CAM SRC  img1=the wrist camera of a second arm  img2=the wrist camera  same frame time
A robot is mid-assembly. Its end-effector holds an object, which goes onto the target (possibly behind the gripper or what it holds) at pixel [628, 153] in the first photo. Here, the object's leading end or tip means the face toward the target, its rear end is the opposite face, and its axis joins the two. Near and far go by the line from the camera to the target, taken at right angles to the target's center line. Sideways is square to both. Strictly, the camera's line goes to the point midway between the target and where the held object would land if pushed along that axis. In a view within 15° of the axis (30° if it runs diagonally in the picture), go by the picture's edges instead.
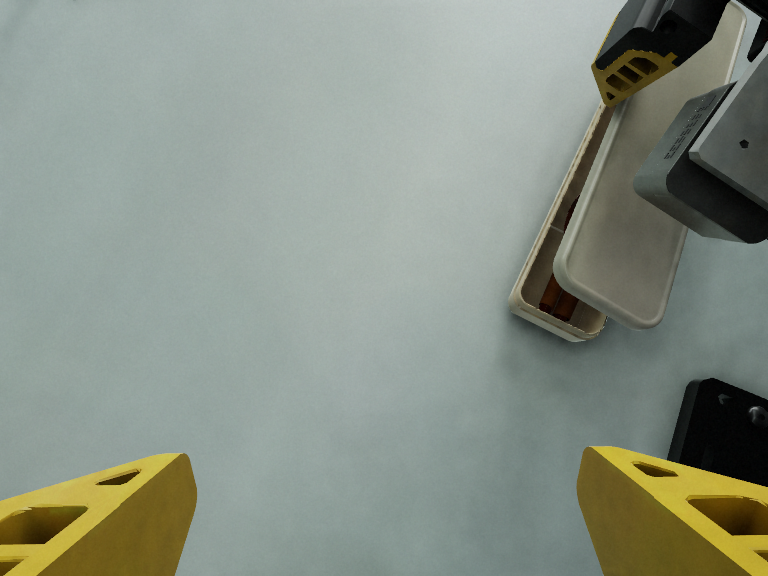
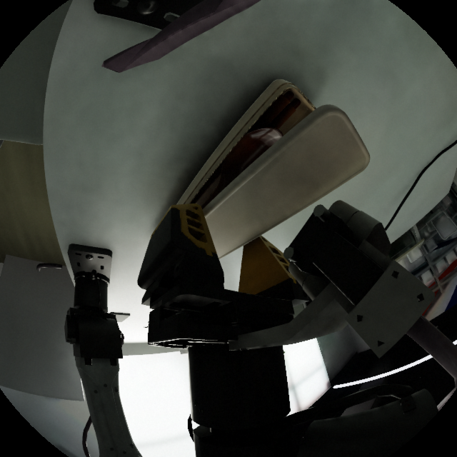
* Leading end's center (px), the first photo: [659, 127]
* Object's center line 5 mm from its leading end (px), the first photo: [667, 122]
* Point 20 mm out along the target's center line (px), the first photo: [648, 134]
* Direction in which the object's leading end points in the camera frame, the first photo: [-0.23, 0.27, 0.93]
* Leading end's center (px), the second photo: [227, 224]
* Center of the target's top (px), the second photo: [219, 200]
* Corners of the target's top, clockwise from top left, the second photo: [291, 80], [327, 122], [187, 260], [152, 256]
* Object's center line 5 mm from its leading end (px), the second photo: [227, 229]
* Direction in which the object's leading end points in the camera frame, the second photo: [-0.02, -0.83, 0.56]
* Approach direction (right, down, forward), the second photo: [-0.23, -0.80, 0.55]
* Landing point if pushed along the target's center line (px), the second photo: [219, 199]
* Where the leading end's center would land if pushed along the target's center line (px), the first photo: [629, 156]
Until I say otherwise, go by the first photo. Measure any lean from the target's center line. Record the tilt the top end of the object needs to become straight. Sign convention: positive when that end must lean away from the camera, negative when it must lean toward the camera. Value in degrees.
-11°
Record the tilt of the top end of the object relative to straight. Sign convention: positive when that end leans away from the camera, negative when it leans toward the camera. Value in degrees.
11°
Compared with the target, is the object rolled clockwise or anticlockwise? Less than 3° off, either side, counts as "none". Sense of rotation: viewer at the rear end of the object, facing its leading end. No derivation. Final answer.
none
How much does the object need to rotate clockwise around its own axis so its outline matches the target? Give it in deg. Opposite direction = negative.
-1
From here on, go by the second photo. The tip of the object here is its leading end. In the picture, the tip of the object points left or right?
right
